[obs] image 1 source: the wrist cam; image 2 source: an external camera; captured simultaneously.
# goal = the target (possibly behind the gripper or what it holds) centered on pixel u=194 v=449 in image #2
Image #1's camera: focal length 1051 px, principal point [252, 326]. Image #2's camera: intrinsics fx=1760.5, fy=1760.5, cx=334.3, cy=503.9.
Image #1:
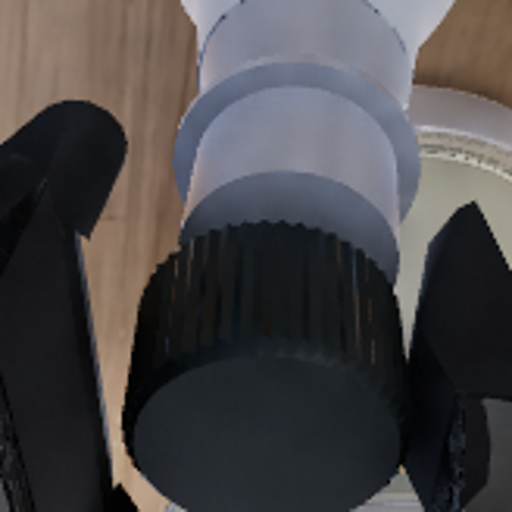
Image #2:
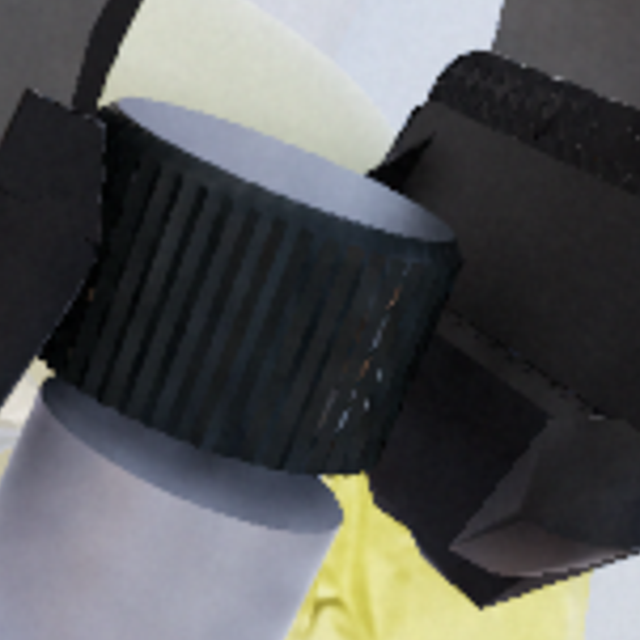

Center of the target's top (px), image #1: [287, 263]
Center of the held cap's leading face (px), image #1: [269, 323]
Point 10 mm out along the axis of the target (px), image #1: [282, 321]
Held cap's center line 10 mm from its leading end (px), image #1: [267, 384]
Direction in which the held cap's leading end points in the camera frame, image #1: [0.03, -0.69, 0.72]
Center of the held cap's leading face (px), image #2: [202, 389]
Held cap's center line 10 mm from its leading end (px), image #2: [245, 277]
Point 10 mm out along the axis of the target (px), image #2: [246, 336]
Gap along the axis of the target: 3 mm
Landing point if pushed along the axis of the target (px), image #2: [188, 419]
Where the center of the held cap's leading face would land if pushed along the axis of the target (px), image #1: [270, 307]
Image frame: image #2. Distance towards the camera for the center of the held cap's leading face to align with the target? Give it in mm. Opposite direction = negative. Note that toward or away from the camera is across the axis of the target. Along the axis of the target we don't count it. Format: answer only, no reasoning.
7
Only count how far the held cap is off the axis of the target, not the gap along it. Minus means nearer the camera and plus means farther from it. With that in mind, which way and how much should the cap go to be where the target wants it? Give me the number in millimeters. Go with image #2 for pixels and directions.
-7 mm
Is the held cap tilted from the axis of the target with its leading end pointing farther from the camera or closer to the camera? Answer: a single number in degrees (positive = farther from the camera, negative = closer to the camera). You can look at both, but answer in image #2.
1
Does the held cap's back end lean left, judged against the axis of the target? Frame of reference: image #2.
Yes
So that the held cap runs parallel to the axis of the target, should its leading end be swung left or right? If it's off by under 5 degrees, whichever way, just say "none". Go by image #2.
none
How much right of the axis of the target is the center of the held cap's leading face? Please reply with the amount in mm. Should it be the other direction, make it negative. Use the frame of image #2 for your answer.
-1
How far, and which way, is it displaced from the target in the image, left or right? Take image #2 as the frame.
1 mm left
